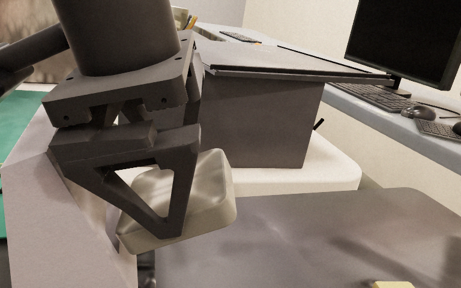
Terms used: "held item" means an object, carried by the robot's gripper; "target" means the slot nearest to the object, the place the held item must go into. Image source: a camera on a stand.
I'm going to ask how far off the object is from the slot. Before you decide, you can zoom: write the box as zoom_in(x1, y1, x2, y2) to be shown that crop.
zoom_in(70, 68, 290, 288)
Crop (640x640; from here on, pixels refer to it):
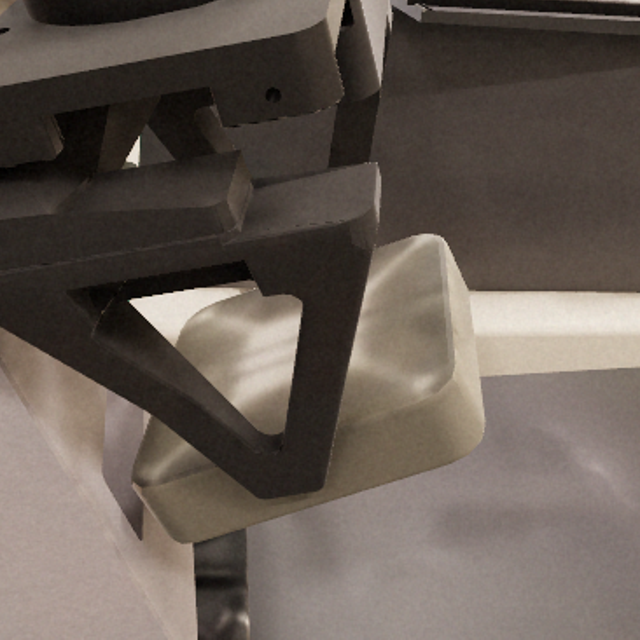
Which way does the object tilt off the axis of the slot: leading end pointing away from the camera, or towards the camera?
Away
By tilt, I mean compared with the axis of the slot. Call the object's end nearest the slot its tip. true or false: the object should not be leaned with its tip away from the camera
true
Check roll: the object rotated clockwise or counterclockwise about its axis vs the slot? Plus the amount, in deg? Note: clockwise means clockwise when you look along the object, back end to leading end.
0.0°
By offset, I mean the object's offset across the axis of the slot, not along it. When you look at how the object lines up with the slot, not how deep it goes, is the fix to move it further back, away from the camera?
Yes
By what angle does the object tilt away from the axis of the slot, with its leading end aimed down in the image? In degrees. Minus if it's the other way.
-3.1
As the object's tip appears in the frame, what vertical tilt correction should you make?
Tip tilted down
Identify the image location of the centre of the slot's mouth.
(125, 416)
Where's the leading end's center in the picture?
(174, 420)
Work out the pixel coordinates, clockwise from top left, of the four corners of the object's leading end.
(181, 318), (214, 370), (165, 542), (122, 484)
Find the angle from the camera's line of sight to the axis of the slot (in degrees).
76.2°
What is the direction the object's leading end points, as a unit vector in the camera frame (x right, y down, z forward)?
[-0.94, 0.32, 0.14]
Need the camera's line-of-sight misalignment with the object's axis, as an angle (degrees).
63.9°
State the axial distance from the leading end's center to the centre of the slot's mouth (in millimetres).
12 mm
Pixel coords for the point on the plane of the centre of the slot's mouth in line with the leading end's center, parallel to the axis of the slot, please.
(128, 438)
